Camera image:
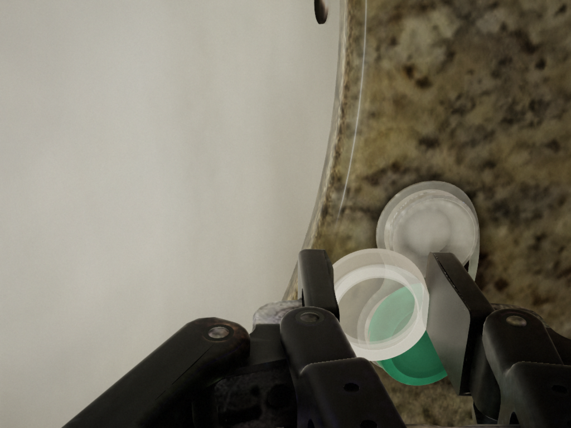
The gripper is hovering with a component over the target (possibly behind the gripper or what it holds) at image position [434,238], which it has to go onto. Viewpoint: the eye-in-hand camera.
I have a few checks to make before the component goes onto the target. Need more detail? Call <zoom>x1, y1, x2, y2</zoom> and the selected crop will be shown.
<zoom>210, 88, 550, 428</zoom>
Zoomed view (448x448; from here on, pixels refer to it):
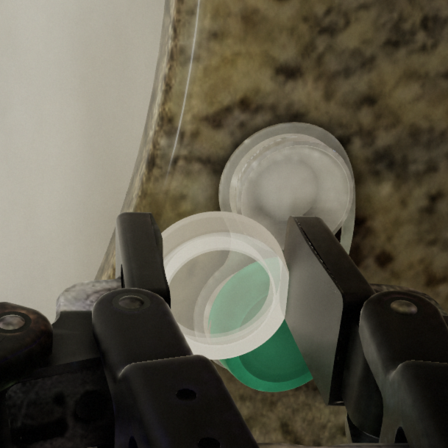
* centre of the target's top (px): [295, 198]
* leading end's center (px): [212, 278]
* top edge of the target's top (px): [300, 140]
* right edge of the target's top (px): [354, 196]
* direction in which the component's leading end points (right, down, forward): [-0.03, -0.34, 0.94]
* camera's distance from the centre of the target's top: 19.0 cm
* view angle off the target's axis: 28 deg
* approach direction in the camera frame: [-0.11, -0.31, 0.94]
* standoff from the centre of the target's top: 8.8 mm
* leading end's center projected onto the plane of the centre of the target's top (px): [203, 261]
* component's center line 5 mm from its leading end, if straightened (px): [218, 289]

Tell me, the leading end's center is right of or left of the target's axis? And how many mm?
left, 20.4 mm

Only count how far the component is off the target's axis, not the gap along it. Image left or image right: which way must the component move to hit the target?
Image right

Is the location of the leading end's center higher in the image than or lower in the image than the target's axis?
lower

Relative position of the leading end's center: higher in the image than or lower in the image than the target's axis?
lower

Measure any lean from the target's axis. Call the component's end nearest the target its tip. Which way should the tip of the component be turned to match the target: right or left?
Left

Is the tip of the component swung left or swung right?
It's swung right.
